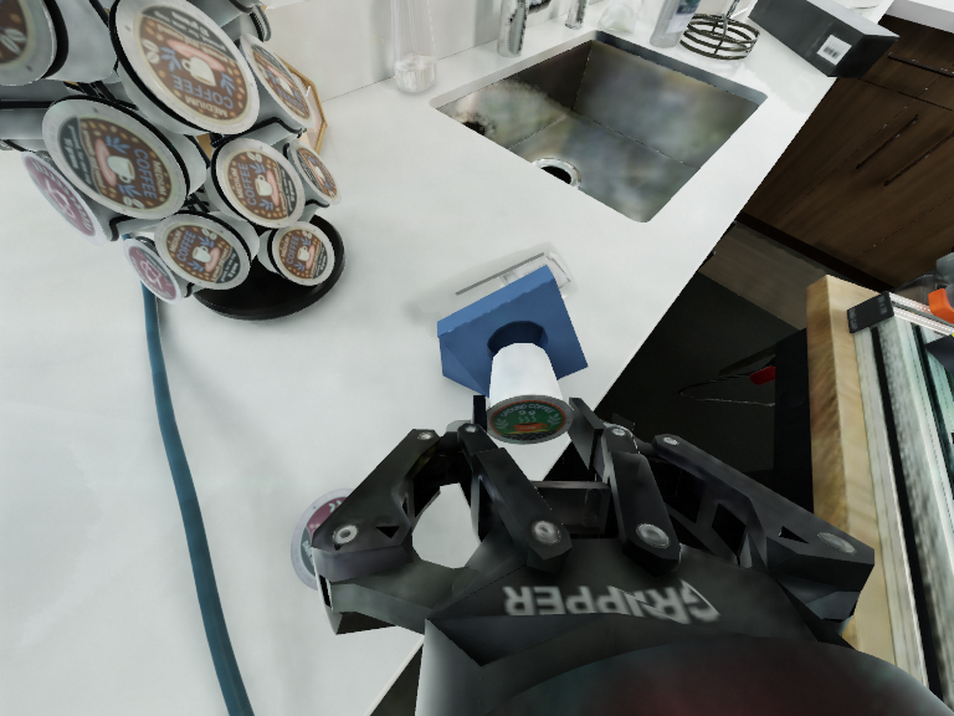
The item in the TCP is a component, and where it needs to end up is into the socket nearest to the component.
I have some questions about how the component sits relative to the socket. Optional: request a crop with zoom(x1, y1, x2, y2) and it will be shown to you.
zoom(440, 300, 610, 470)
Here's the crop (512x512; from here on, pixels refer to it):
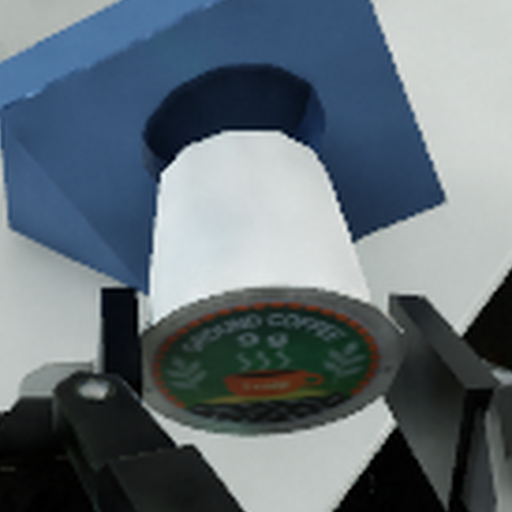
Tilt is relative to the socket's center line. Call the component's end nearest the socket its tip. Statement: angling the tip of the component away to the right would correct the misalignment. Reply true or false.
false
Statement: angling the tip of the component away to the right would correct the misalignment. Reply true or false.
false
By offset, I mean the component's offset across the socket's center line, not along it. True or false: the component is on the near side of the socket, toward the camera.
False
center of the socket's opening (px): [233, 139]
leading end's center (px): [241, 189]
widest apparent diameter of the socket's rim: 190 px
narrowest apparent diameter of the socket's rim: 136 px
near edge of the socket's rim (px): [211, 69]
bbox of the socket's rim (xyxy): [142, 64, 326, 205]
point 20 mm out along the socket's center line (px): [254, 206]
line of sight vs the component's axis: 47°
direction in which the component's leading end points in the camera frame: [0.01, -0.72, 0.70]
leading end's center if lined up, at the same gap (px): [236, 149]
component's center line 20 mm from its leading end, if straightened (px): [262, 257]
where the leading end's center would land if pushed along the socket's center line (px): [238, 179]
